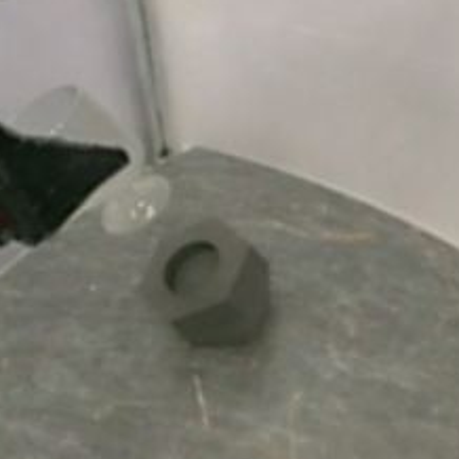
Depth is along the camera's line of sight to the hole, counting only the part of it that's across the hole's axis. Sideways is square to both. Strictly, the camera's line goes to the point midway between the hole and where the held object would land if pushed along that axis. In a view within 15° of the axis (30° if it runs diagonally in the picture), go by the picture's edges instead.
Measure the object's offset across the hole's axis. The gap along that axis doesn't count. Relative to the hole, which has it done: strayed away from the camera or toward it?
toward
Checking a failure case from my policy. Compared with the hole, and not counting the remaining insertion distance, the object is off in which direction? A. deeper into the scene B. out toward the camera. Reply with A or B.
B
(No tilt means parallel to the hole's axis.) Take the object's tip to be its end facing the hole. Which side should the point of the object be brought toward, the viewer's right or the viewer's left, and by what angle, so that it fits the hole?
The viewer's right, 4.7°
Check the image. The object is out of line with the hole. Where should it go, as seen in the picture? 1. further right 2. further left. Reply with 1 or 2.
2
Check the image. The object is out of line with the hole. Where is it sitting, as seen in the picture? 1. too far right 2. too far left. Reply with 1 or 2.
1
